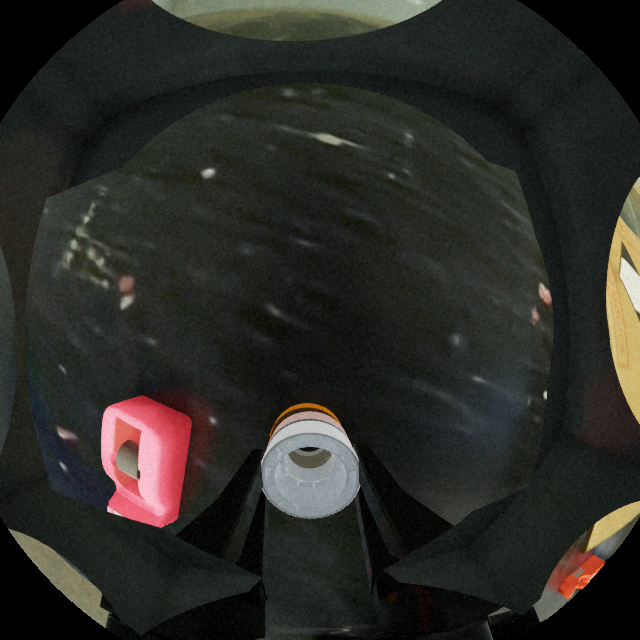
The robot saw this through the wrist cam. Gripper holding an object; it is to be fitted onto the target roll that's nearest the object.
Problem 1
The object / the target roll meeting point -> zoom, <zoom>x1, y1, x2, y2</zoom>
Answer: <zoom>220, 350, 390, 520</zoom>
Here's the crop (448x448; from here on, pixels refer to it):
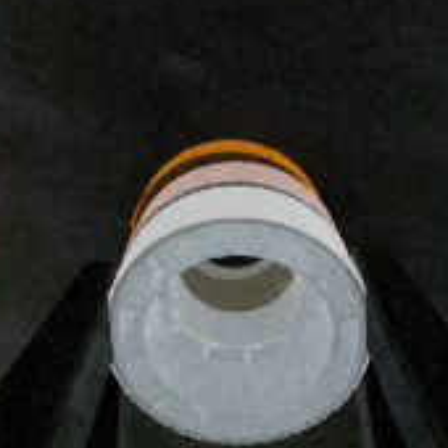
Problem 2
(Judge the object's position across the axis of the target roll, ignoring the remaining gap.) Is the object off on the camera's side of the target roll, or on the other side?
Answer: the camera's side
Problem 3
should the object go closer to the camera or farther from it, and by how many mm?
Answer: farther from the camera, 7 mm
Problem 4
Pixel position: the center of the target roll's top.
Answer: [236, 288]
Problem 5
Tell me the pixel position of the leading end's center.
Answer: [237, 294]
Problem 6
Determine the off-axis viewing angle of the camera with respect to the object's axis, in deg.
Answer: 22
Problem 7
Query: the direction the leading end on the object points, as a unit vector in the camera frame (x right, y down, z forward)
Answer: [-0.04, 0.16, 0.99]
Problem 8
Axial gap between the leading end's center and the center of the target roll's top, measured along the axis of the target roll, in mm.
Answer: 20 mm
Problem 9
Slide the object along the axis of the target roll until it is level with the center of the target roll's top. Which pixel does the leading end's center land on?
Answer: [237, 254]
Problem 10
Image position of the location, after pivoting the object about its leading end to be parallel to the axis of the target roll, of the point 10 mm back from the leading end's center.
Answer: [238, 319]
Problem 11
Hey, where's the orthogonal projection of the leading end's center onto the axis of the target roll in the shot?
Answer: [236, 333]
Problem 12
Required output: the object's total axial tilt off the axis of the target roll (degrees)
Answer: 0
